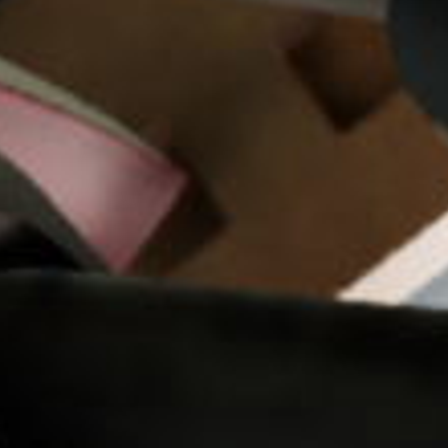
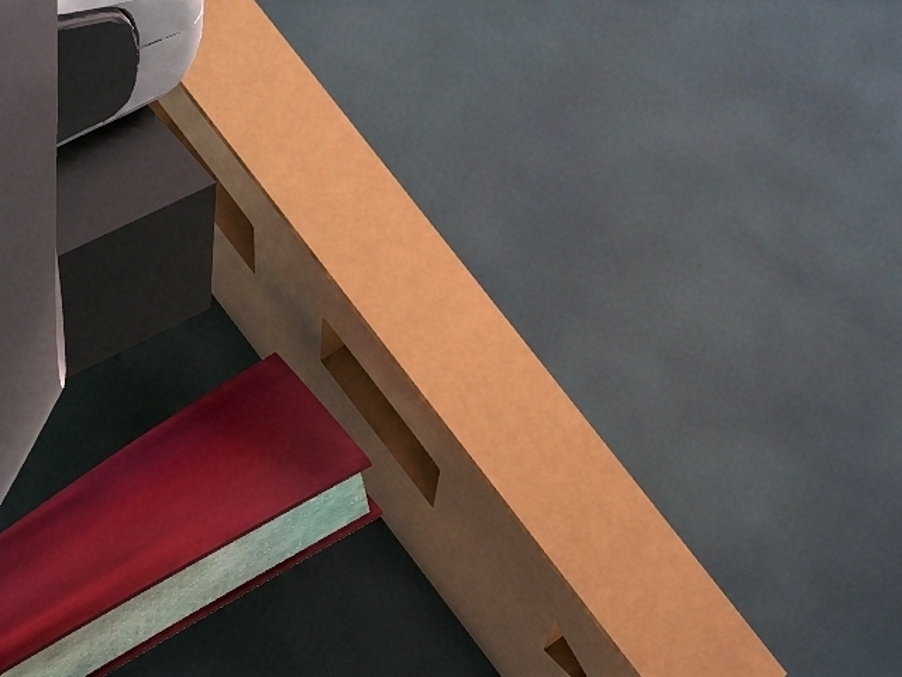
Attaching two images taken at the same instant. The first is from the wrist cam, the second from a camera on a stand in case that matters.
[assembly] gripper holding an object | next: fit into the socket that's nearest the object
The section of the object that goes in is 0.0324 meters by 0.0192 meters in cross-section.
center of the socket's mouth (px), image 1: [110, 236]
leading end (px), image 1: [93, 227]
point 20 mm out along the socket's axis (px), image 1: [49, 209]
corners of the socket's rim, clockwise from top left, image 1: [1, 246], [161, 116], [230, 225], [58, 356]
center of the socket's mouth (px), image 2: [378, 412]
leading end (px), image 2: [329, 432]
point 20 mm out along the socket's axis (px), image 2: [292, 470]
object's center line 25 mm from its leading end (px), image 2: [220, 503]
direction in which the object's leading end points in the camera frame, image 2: [0.80, -0.52, 0.29]
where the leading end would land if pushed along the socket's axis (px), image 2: [373, 402]
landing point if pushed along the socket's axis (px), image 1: [123, 241]

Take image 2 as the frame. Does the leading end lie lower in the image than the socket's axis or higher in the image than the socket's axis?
higher

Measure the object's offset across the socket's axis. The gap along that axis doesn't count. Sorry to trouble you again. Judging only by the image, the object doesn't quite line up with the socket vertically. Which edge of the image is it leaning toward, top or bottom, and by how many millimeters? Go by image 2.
Top, 2 mm

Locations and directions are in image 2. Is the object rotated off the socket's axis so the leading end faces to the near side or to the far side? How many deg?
1° to the far side

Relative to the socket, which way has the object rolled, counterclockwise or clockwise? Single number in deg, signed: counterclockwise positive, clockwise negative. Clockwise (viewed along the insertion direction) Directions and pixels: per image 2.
18

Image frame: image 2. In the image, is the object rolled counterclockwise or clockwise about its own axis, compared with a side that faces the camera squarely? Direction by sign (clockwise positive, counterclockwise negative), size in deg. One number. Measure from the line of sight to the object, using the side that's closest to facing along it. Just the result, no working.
-33

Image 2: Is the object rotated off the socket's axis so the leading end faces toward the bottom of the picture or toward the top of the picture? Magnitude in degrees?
1° down

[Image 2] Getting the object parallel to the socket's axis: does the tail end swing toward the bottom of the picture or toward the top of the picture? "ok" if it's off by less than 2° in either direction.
ok
